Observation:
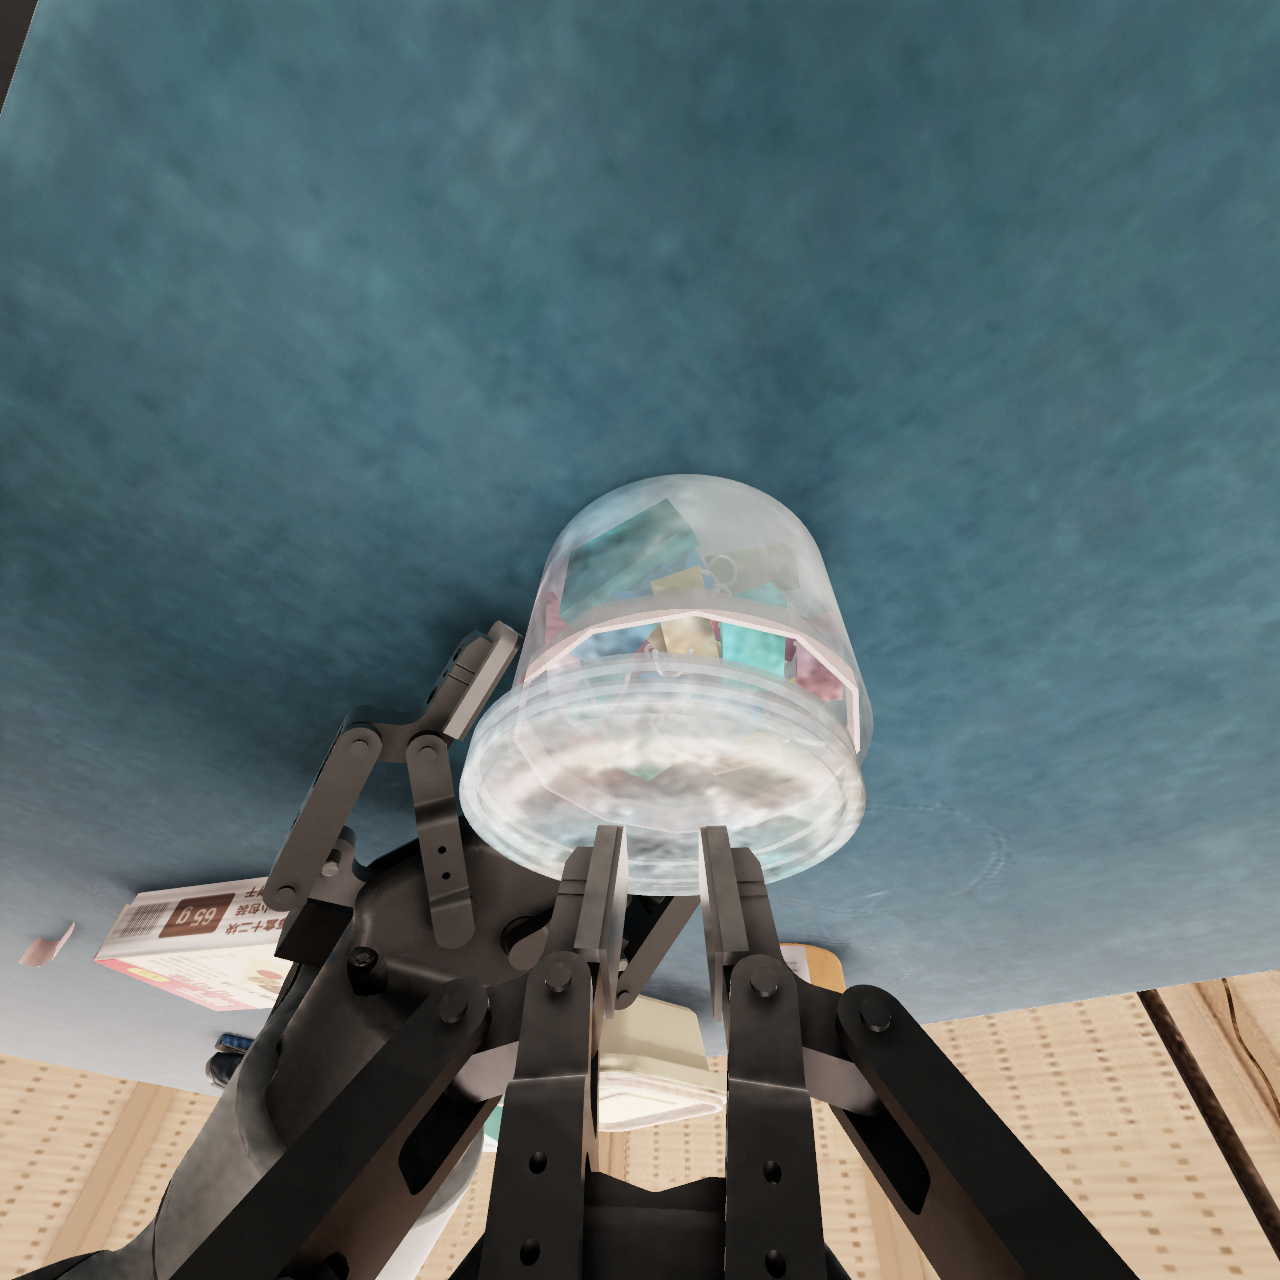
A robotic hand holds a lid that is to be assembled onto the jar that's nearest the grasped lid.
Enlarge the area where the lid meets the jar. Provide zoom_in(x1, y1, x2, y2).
zoom_in(260, 300, 1040, 1080)
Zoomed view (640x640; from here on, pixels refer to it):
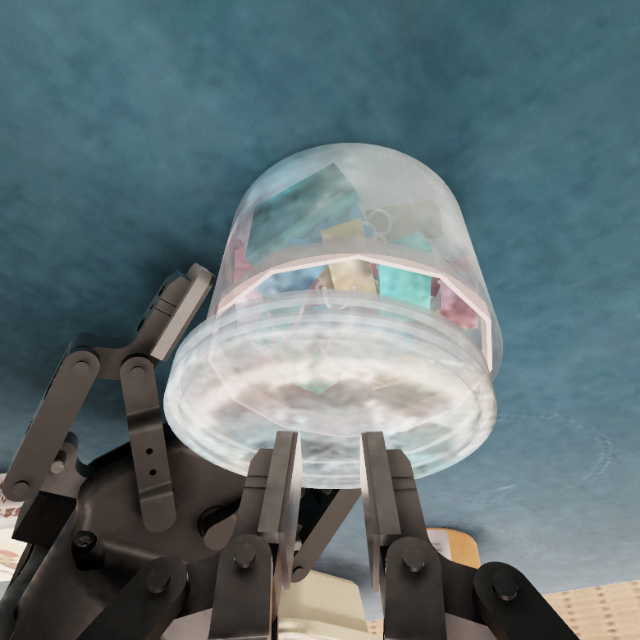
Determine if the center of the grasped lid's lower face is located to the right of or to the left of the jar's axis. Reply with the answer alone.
Left
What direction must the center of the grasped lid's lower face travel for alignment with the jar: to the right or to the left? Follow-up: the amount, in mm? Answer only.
7.4 mm right
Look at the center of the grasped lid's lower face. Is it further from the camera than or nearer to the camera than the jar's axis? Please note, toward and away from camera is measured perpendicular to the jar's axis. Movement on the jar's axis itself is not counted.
Further
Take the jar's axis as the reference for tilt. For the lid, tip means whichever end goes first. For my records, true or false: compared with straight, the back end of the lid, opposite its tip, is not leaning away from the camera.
False
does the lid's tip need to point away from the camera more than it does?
yes
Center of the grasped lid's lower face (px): (328, 393)
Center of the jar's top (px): (350, 363)
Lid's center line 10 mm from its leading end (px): (328, 421)
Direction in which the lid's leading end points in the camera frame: [0.03, -0.72, 0.69]
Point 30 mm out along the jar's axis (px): (353, 448)
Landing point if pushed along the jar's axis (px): (328, 376)
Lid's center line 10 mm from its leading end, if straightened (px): (327, 420)
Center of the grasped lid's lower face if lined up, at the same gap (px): (351, 380)
